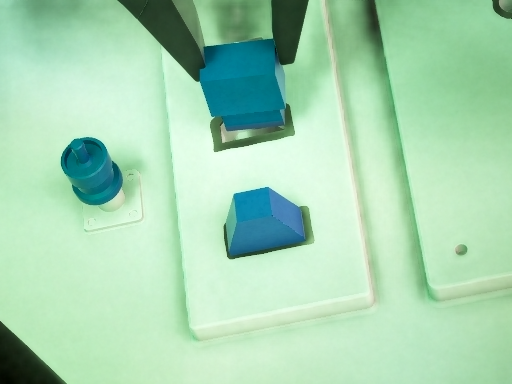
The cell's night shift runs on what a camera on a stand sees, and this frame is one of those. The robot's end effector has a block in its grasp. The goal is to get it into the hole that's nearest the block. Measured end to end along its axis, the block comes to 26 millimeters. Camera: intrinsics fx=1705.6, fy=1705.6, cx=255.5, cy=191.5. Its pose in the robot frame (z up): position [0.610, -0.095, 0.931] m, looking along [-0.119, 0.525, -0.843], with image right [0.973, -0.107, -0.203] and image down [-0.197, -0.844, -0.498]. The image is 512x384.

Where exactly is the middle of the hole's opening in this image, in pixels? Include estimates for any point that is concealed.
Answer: (251, 122)
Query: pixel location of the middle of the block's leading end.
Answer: (255, 117)
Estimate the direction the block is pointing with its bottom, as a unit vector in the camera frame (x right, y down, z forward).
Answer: [0.19, 0.56, 0.81]
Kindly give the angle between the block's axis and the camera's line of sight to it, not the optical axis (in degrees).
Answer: 38°
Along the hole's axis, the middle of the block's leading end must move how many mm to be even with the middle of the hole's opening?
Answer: 2 mm
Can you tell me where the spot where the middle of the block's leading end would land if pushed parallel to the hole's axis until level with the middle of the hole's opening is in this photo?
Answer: (257, 121)
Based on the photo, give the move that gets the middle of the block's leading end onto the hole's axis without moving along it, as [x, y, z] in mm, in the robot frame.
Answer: [-1.7, 0.3, 0.0]
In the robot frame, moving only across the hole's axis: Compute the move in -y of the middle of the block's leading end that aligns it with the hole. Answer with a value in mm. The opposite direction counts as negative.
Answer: 0
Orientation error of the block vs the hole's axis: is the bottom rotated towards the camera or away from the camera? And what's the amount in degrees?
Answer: Towards, 3°
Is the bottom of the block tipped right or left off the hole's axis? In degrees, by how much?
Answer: Left, 2°
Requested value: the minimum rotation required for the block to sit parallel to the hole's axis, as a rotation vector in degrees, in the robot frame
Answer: [4, -1, 0]
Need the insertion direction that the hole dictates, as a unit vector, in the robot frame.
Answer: [0.00, 0.00, -1.00]
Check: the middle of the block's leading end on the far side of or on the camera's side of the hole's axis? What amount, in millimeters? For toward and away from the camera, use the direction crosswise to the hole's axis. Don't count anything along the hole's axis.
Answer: Camera's side, 1 mm
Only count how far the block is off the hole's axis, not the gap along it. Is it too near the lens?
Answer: Yes
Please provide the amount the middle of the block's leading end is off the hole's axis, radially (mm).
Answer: 2 mm
